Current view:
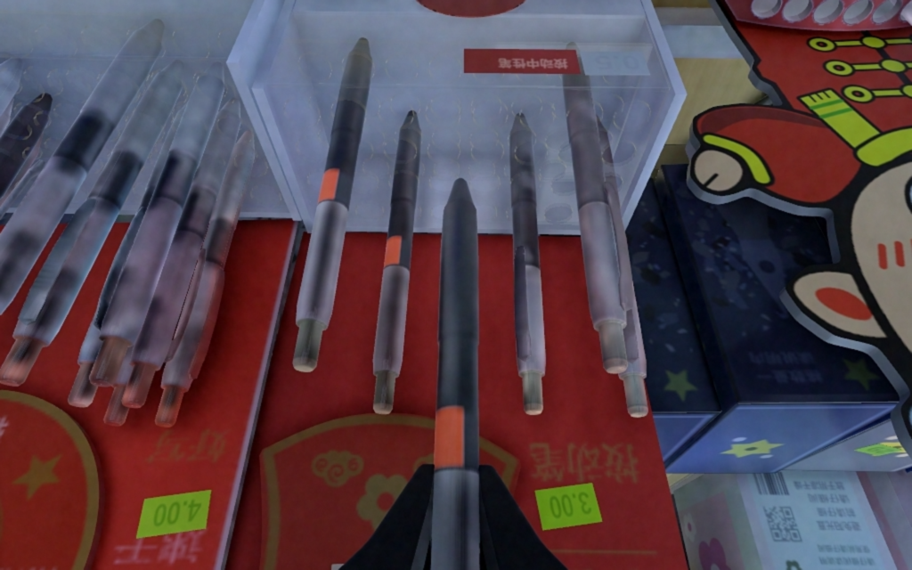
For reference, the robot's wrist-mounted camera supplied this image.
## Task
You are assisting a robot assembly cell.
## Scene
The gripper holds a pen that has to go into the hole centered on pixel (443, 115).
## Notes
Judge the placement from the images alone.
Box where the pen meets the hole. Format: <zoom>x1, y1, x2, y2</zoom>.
<zoom>310, 60, 580, 330</zoom>
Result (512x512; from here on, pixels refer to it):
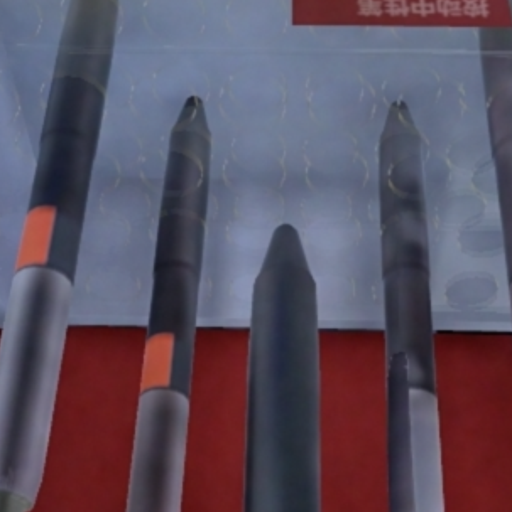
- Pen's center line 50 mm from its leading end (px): (281, 483)
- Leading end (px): (285, 228)
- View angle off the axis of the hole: 37°
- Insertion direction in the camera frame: [0.01, -0.83, 0.56]
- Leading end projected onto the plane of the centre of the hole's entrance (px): (287, 92)
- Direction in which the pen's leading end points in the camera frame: [0.02, -0.83, 0.56]
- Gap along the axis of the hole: 36.6 mm

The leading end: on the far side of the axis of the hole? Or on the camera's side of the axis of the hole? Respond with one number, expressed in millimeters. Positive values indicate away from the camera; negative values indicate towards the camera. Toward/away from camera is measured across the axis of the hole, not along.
-3.2

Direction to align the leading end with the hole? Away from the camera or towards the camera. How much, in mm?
Away, 3.2 mm

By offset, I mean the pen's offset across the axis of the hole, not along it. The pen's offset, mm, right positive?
6.6 mm

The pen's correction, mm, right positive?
-6.6 mm
